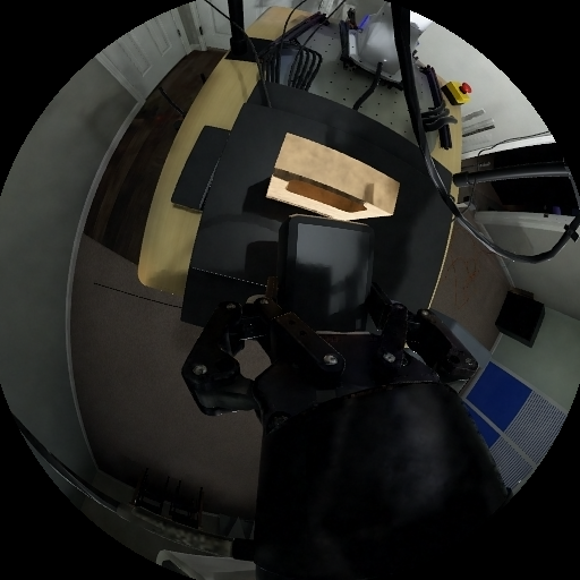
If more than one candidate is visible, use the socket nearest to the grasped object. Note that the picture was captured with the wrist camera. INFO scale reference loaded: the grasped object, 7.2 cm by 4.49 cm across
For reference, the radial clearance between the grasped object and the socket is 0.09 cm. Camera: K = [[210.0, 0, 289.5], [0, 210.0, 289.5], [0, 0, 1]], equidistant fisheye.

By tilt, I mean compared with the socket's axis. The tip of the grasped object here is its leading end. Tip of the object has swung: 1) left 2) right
1
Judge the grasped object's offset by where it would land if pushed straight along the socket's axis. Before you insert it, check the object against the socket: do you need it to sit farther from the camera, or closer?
Farther
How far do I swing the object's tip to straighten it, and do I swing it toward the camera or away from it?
3°, toward the camera
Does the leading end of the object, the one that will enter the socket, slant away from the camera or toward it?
away
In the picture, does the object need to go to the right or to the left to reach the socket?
It needs to go to the left.
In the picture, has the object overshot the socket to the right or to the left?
It has overshot to the right.
